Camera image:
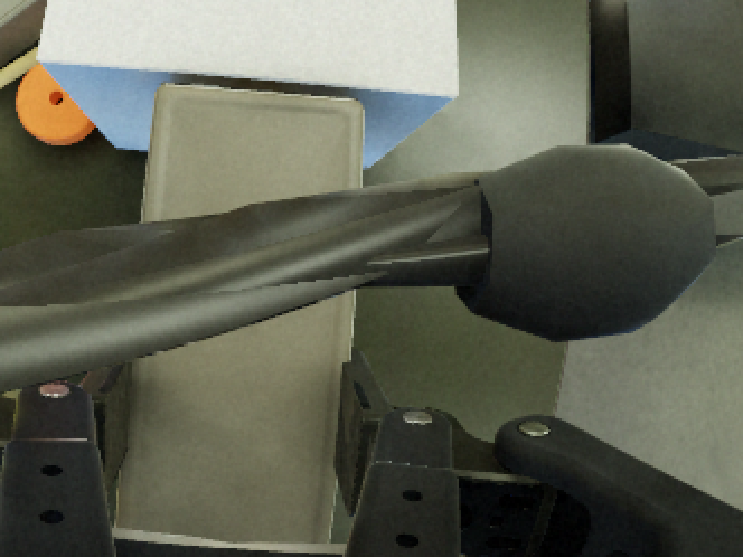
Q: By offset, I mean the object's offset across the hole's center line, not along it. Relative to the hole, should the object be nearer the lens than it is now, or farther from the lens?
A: Farther
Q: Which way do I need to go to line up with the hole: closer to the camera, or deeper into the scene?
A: Deeper into the scene.
